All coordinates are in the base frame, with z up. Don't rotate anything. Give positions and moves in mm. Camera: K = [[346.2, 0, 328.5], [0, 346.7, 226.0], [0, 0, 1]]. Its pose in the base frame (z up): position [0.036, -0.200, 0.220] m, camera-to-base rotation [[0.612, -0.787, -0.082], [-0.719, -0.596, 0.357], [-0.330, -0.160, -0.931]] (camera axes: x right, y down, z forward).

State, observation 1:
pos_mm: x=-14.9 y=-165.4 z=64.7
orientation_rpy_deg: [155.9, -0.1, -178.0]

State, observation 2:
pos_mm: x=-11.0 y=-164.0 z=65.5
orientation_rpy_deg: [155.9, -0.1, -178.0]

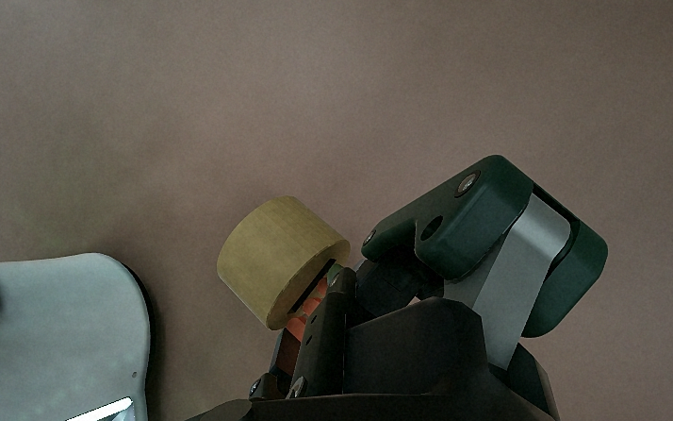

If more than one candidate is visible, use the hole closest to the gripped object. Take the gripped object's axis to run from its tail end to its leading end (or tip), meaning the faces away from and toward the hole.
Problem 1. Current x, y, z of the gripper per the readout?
x=-11.0 y=-164.0 z=65.5
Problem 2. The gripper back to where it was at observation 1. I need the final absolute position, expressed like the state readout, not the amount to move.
x=-14.9 y=-165.4 z=64.7
